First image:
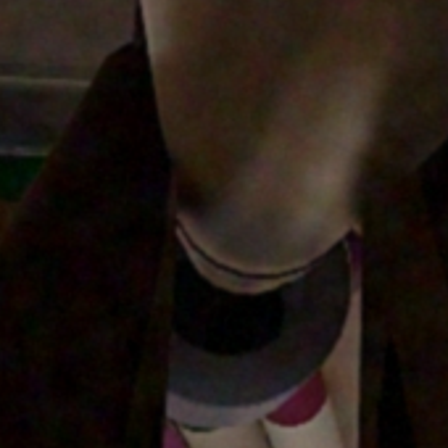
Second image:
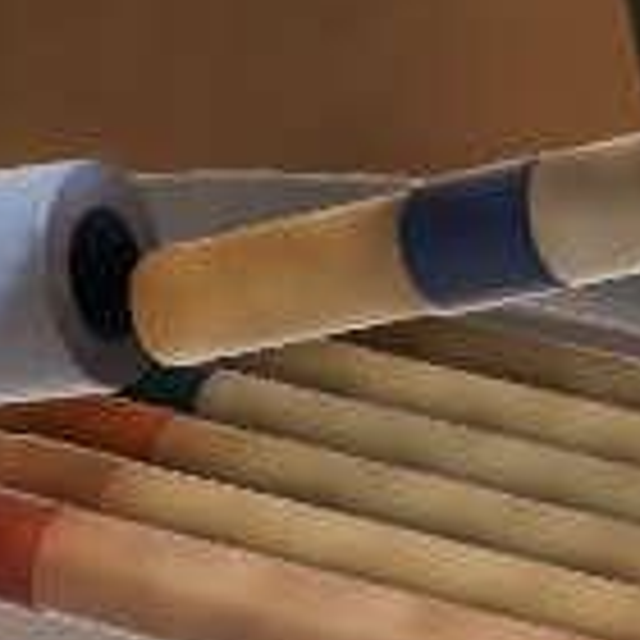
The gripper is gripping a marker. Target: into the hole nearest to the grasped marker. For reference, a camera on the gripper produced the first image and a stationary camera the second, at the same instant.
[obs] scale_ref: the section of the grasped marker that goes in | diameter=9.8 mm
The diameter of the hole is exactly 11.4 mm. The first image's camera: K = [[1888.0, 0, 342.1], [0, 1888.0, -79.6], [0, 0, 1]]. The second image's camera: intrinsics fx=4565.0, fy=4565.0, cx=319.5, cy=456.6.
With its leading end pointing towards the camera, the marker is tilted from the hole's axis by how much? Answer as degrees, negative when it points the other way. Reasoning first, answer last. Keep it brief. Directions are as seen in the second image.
If it were straight, the marker would be seen about 59° from end-on
It's seen about 58° from end-on
Its tail end leans 59 - 58 = 1° towards the camera, so its leading end points away from the camera
So: -1
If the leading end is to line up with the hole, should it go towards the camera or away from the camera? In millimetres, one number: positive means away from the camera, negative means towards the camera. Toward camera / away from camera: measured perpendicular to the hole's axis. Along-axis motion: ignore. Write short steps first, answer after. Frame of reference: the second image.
Leading end at (158, 310), hole at (106, 274)
Gap along the axis ≈ 4.4 mm
Pushed straight in, it lands at (113, 315)
Its miss has a component of 1.9 px away from the camera
Scale that way ≈ 6.38 px/mm
Offset = 1.9 / 6.38 = 0.3 mm
So: -0.3
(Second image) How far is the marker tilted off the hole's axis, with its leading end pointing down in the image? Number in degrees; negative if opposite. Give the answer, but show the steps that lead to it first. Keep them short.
Leading end at (158, 310)
30 mm back along its center line: (472, 240)
If it were straight, that would be at (478, 271)
The difference has a component of 32.4 px up in the image
At about 12.6 px/mm, that's 32.4 / 12.6 = 2.6 mm
Its tail end leans asin(2.6 / 30) = 5° that way, so its leading end points down in the image
So: +5
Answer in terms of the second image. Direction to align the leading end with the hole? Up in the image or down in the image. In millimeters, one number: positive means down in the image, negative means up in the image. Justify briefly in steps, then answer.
Leading end at (158, 310), hole at (106, 274)
Gap along the axis ≈ 4.4 mm
Pushed straight in, it lands at (113, 315)
Its miss has a component of 41.8 px down in the image
Scale that way ≈ 12.04 px/mm
Offset = 41.8 / 12.04 = 3.5 mm
So: -3.5
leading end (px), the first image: (247, 229)
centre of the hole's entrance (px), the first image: (229, 280)
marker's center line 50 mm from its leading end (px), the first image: (272, 157)
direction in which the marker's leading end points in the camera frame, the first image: [-0.07, 0.23, 0.97]
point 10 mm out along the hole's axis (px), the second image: (209, 261)
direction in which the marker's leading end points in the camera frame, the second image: [-0.85, 0.17, 0.50]
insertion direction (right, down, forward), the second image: [-0.87, 0.09, 0.49]
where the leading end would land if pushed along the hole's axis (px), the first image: (244, 237)
